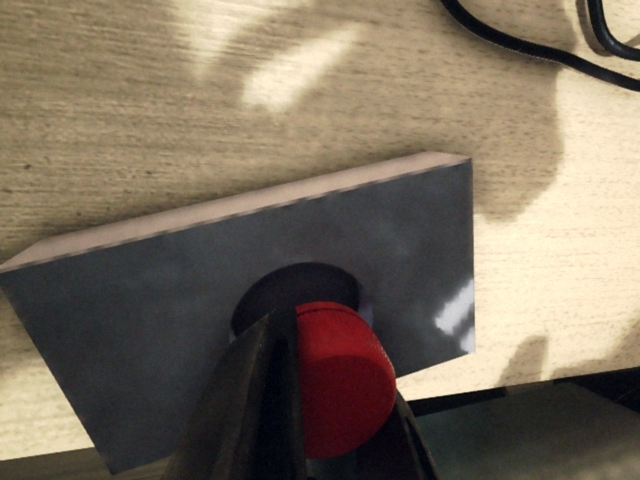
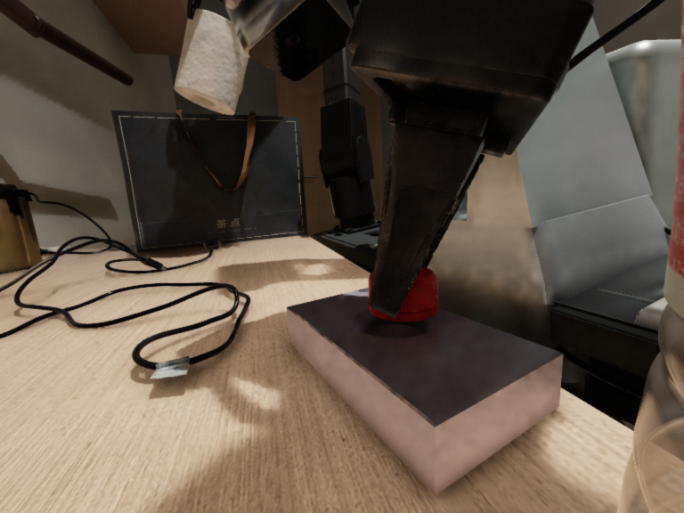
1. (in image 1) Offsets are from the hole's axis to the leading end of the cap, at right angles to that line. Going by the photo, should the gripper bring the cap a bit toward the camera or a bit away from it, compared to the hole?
A bit toward the camera, 6.1 mm.
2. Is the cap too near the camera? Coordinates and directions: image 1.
No
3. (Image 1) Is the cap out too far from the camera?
Yes
